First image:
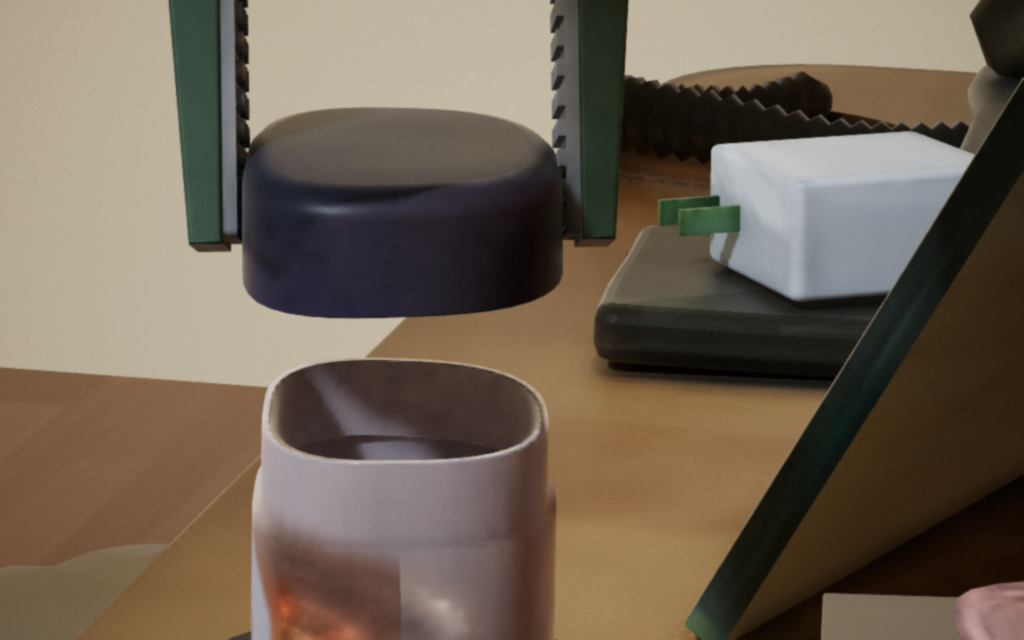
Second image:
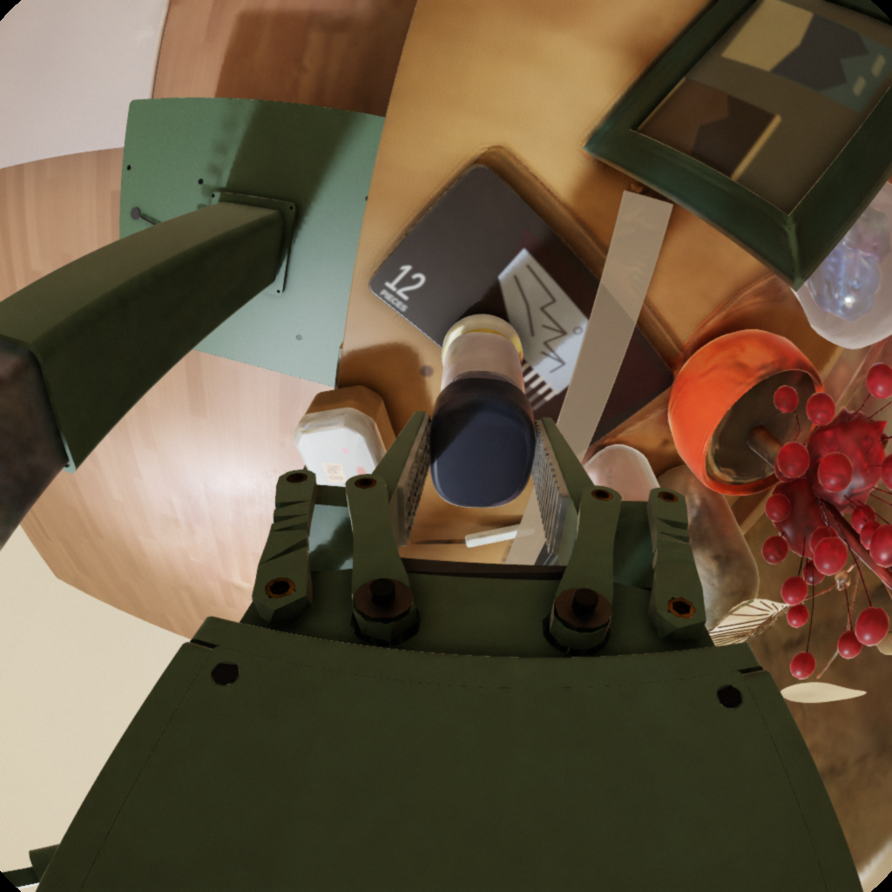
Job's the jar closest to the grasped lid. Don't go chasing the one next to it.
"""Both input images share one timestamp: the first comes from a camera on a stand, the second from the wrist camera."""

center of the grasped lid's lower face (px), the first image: (403, 265)
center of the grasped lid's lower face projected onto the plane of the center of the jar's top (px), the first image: (402, 399)
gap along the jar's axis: 19.8 mm
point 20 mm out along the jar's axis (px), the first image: (406, 270)
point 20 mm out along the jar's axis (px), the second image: (482, 444)
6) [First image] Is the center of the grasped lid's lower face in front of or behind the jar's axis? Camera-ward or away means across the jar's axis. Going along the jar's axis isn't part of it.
behind
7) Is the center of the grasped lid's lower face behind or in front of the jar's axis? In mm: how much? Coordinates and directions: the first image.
4.2 mm behind
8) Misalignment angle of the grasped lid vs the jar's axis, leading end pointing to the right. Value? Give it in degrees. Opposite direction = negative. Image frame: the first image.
0
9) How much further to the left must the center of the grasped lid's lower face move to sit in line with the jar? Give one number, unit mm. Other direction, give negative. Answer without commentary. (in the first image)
-0.5
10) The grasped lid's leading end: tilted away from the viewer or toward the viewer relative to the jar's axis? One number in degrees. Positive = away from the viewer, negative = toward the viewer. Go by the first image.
0
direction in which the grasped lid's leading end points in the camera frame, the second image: [0.07, -0.63, 0.77]
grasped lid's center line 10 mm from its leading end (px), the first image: (403, 196)
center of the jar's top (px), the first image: (405, 407)
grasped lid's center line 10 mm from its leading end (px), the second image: (482, 451)
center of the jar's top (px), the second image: (482, 419)
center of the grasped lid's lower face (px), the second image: (482, 436)
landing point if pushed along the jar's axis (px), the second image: (482, 412)
